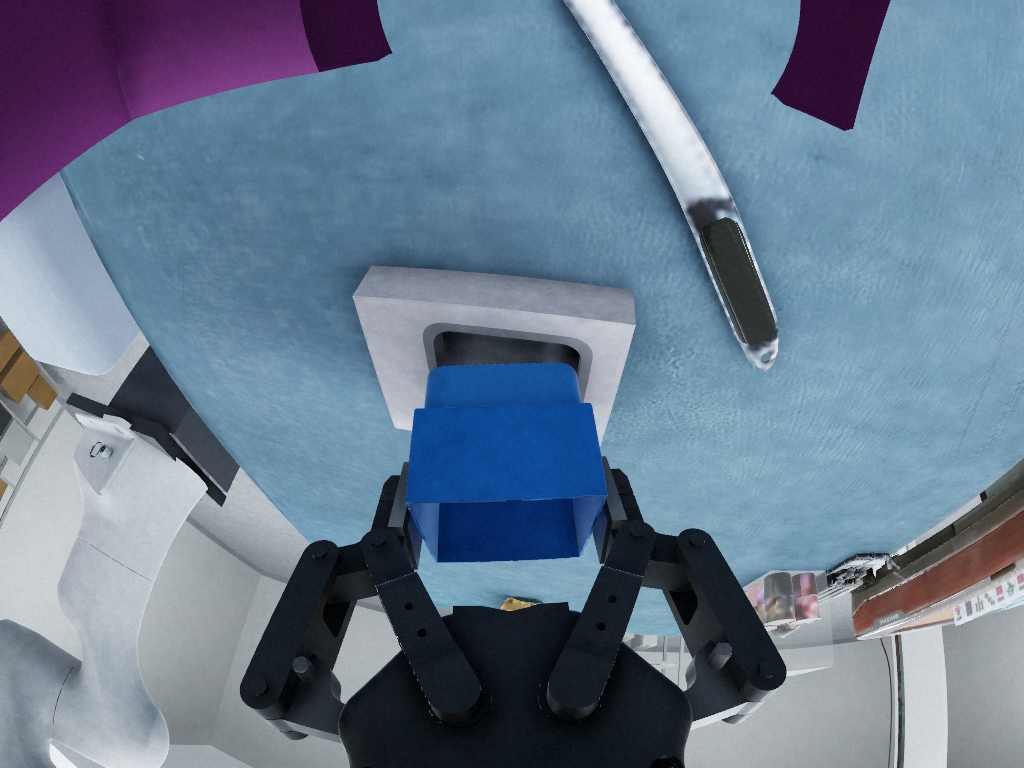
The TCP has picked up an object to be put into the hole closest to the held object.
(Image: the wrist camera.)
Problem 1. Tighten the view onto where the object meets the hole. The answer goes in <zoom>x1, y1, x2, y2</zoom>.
<zoom>350, 250, 660, 560</zoom>
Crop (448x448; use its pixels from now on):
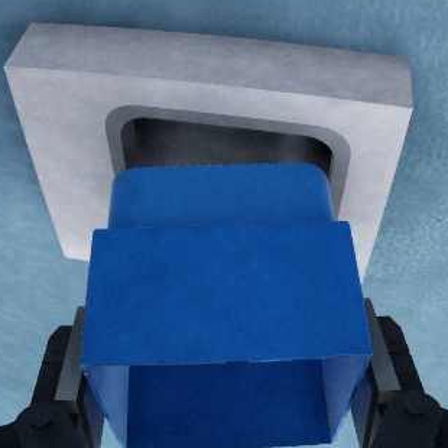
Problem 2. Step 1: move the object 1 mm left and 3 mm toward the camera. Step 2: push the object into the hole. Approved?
No. Swing the object's rear end 11° left, pivoting on its leading end. Then make that move, and guide it straight in.
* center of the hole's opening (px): (225, 198)
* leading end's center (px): (220, 231)
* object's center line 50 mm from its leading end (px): (226, 387)
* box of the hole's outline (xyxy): [116, 114, 338, 266]
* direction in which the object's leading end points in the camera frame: [-0.04, -0.76, 0.64]
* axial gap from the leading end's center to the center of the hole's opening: 10 mm
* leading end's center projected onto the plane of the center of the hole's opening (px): (226, 204)
